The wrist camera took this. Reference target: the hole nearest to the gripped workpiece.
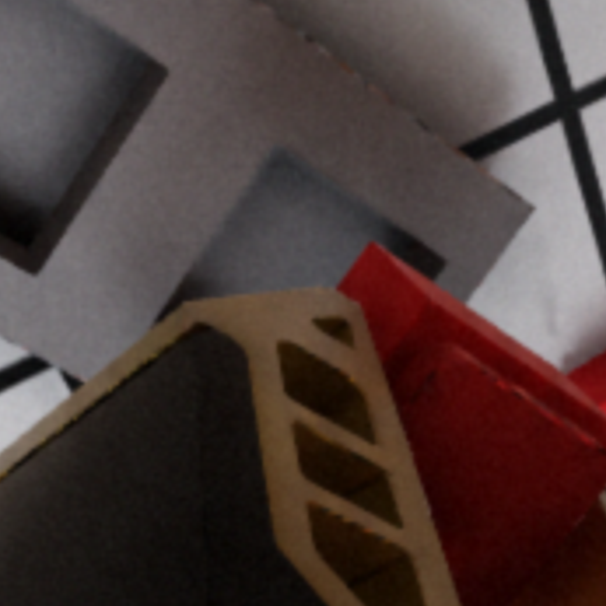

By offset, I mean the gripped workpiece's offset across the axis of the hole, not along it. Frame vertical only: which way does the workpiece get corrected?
Toward the bottom

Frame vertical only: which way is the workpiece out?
Toward the top

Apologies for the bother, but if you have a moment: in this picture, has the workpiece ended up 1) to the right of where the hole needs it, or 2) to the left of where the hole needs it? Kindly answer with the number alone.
2

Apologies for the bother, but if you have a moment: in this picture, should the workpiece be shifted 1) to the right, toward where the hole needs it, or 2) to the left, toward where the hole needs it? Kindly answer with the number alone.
1
